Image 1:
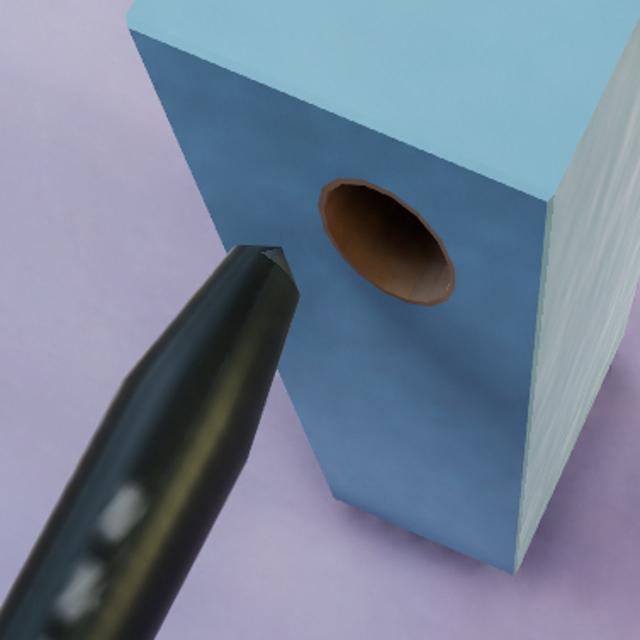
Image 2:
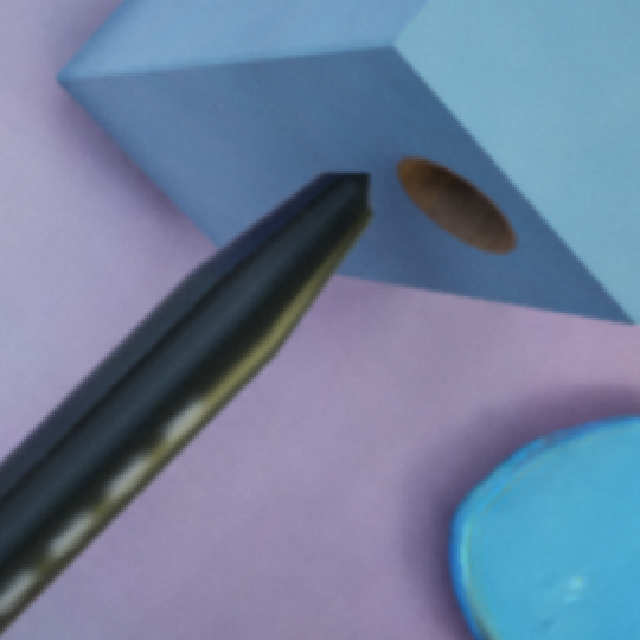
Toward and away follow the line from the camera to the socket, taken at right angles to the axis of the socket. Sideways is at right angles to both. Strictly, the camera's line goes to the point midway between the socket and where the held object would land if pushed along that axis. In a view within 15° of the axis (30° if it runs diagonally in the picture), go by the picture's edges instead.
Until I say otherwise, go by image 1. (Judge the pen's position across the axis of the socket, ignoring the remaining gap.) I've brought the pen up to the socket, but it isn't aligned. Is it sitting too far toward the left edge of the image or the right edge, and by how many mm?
The left edge, 7 mm
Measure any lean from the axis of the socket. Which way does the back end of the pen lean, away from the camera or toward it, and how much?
Away from the camera, 4 degrees.
